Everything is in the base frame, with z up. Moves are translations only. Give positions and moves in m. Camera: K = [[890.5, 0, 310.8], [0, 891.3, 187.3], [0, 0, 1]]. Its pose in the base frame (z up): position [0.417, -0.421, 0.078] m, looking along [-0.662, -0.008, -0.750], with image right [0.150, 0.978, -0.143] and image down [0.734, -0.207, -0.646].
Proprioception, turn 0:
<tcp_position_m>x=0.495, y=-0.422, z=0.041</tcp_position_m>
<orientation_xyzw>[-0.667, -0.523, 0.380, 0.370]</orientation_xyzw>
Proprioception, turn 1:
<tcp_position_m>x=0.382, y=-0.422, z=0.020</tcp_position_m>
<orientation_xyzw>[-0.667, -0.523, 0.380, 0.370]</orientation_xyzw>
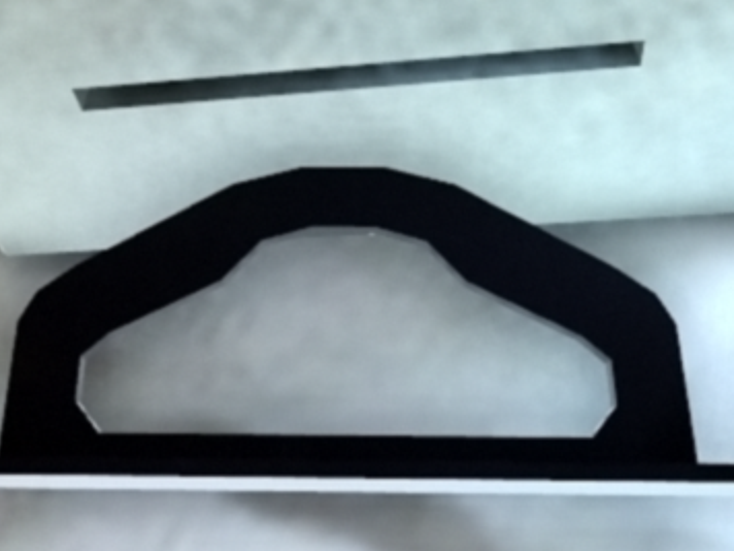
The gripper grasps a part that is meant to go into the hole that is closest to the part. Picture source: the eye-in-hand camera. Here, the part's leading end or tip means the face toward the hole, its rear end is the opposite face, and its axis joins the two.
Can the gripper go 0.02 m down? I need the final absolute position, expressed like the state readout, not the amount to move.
x=0.382, y=-0.422, z=0.000
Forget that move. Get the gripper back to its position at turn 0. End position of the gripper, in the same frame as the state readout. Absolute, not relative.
x=0.495, y=-0.422, z=0.041
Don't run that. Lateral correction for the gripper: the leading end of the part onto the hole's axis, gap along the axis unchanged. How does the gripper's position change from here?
x=0.000, y=0.000, z=0.000
